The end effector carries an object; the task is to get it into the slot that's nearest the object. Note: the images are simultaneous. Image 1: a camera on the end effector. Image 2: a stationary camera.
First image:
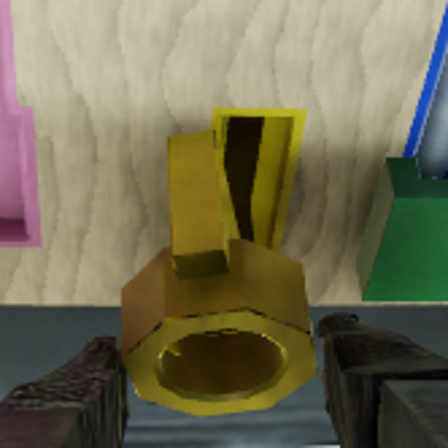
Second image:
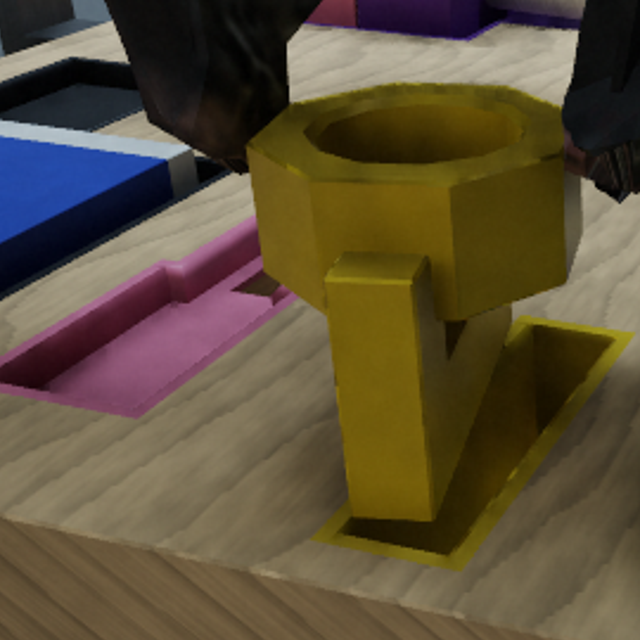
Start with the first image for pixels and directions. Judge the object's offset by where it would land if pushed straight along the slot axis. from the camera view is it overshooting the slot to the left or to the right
to the left

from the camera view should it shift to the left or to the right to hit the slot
to the right

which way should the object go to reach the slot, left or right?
right

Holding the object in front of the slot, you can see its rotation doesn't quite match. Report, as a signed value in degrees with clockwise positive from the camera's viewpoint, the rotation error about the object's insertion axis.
-13.8 degrees

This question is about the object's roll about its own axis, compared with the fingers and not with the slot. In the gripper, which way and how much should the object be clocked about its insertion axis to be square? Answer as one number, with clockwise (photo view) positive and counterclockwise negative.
7.8°
